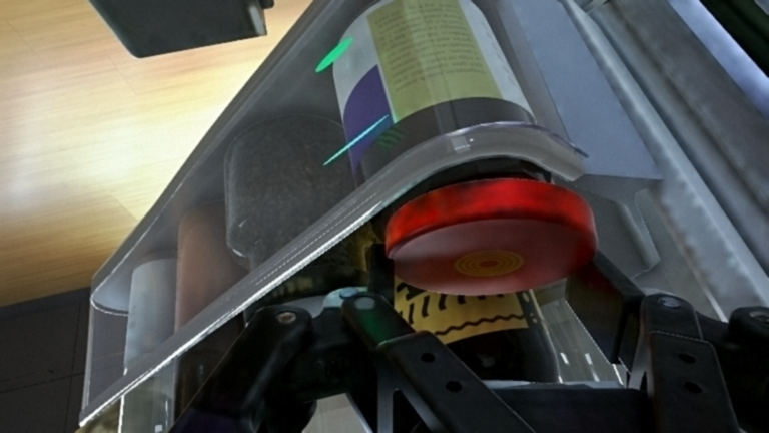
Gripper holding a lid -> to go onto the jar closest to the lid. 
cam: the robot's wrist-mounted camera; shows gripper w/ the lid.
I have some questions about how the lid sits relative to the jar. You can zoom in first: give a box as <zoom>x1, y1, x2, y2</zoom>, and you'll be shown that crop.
<zoom>280, 0, 660, 380</zoom>
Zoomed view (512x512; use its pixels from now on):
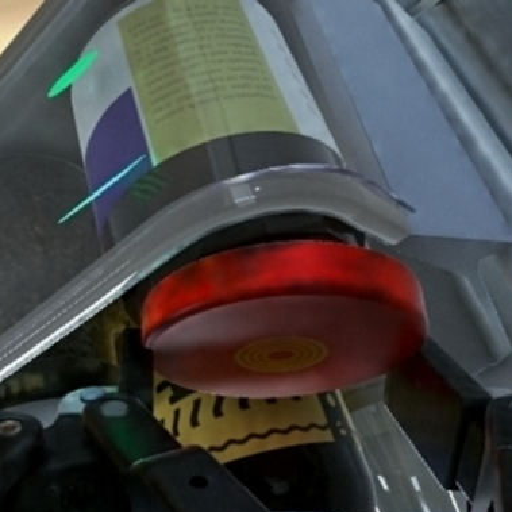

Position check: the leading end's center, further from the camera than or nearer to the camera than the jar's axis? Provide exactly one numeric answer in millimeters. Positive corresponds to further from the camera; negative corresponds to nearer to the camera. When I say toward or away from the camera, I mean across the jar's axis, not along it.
-6

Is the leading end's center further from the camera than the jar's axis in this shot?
no

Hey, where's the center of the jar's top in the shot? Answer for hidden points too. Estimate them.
(251, 302)

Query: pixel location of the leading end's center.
(276, 312)

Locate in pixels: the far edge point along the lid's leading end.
(291, 360)

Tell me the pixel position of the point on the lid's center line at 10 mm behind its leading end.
(280, 351)

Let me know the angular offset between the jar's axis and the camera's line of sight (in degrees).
63

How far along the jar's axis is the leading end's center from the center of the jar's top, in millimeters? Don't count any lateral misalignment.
8 mm

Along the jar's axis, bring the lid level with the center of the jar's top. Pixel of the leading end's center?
(266, 285)

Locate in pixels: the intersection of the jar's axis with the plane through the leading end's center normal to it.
(260, 328)

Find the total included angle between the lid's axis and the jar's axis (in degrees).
13
